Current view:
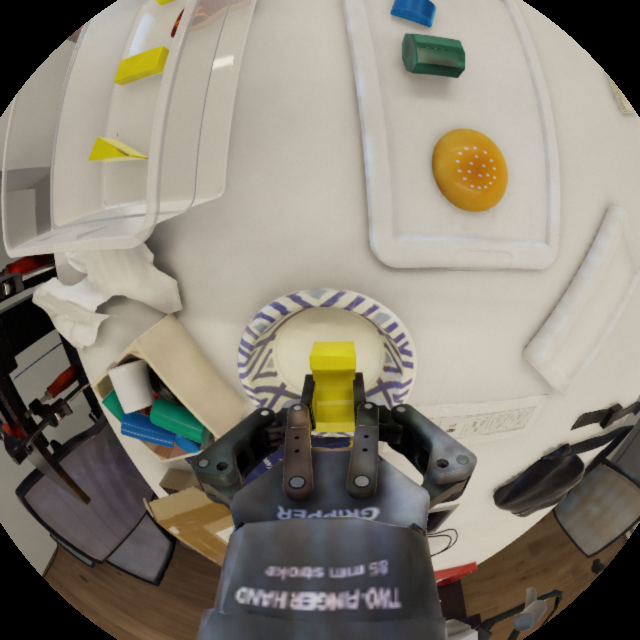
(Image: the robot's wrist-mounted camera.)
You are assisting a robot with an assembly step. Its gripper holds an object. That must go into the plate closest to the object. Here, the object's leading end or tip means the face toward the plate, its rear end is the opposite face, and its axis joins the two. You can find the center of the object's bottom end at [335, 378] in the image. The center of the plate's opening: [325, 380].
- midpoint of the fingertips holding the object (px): [334, 386]
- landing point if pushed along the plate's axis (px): [335, 370]
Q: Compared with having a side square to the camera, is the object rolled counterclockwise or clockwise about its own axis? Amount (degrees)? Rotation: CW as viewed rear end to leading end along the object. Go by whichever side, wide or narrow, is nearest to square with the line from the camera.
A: 4.9 degrees counterclockwise
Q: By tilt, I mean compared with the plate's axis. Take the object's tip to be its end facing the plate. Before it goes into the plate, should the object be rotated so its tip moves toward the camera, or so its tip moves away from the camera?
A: It should be rotated so its tip moves toward the camera.
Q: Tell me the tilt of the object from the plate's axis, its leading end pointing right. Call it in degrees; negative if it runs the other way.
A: 1.3
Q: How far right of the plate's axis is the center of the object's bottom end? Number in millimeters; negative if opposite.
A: 7.2
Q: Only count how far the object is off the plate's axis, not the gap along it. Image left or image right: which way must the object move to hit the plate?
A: Image left
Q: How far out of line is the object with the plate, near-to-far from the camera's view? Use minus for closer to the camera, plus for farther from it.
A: -10.6 mm
